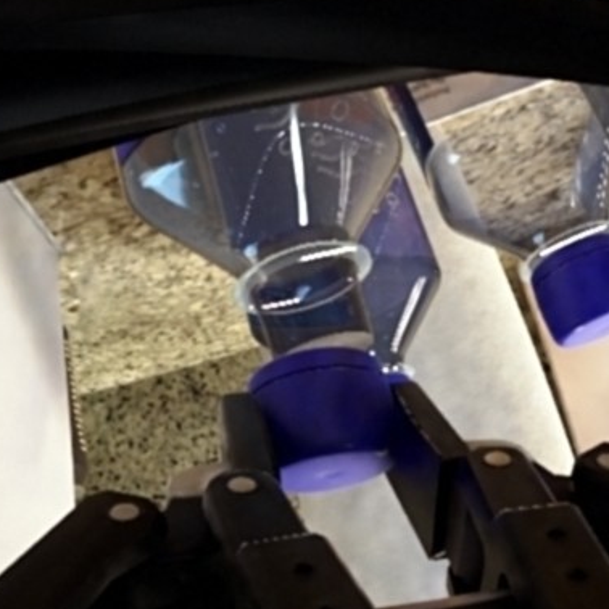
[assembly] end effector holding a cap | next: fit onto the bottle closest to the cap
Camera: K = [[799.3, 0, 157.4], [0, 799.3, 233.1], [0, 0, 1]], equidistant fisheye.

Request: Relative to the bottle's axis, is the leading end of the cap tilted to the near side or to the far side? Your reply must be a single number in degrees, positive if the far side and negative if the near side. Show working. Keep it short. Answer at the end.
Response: Leading end at (314, 376)
20 mm back along its center line: (328, 465)
If it were straight, that would be at (339, 466)
The difference has a component of 2.1 px to the near side
At about 0.85 px/mm, that's 2.1 / 0.85 = 2.5 mm
Its back end leans asin(2.5 / 20) = 7° that way, so its leading end points to the far side
Answer: 7

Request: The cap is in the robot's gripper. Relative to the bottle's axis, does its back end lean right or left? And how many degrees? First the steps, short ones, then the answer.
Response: Leading end at (314, 376)
20 mm back along its center line: (328, 465)
If it were straight, that would be at (339, 466)
The difference has a component of 10.7 px left
At about 4.95 px/mm, that's 10.7 / 4.95 = 2.2 mm
Its back end leans asin(2.2 / 20) = 6° that way, so its leading end points right
Answer: 6° left

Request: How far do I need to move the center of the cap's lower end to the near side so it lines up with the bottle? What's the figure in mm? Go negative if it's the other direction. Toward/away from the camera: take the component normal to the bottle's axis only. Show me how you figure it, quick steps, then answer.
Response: Leading end at (314, 376), bottle at (324, 354)
Gap along the axis ≈ 6.0 mm
Pushed straight on, it lands at (307, 350)
Its miss has a component of 8.9 px to the near side
Scale that way ≈ 1.43 px/mm
Offset = 8.9 / 1.43 = 6.2 mm
Answer: -6.2

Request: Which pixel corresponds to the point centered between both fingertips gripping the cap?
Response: (317, 428)

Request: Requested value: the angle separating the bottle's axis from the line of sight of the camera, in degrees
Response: 72

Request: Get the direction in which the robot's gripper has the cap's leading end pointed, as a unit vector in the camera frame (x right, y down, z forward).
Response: [-0.05, -0.82, 0.57]

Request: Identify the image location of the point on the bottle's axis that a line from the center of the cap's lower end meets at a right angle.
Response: (332, 379)
